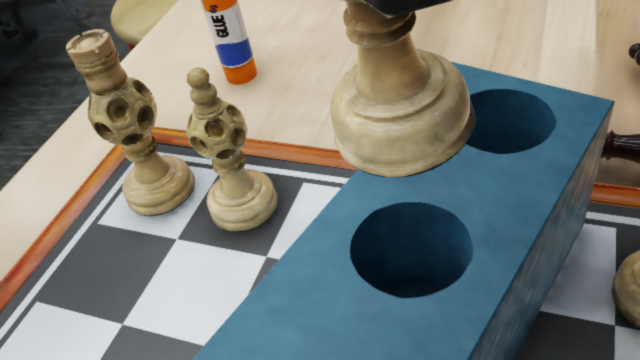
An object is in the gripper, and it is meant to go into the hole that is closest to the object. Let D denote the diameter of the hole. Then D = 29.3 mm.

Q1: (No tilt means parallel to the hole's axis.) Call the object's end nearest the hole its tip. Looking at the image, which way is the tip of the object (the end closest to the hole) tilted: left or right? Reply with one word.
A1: right
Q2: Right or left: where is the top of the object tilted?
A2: left
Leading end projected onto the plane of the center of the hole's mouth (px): [411, 236]
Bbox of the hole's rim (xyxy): [350, 202, 473, 297]
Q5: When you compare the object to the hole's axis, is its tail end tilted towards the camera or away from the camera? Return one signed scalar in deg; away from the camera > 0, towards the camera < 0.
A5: -4
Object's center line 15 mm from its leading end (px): [391, 70]
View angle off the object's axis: 46°
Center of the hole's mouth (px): [410, 246]
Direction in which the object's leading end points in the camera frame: [0.26, 0.64, 0.73]
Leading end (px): [403, 126]
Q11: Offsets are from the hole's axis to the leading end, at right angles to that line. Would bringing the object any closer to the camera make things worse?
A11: No
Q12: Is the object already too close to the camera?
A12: No
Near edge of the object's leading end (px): [408, 179]
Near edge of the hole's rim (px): [414, 298]
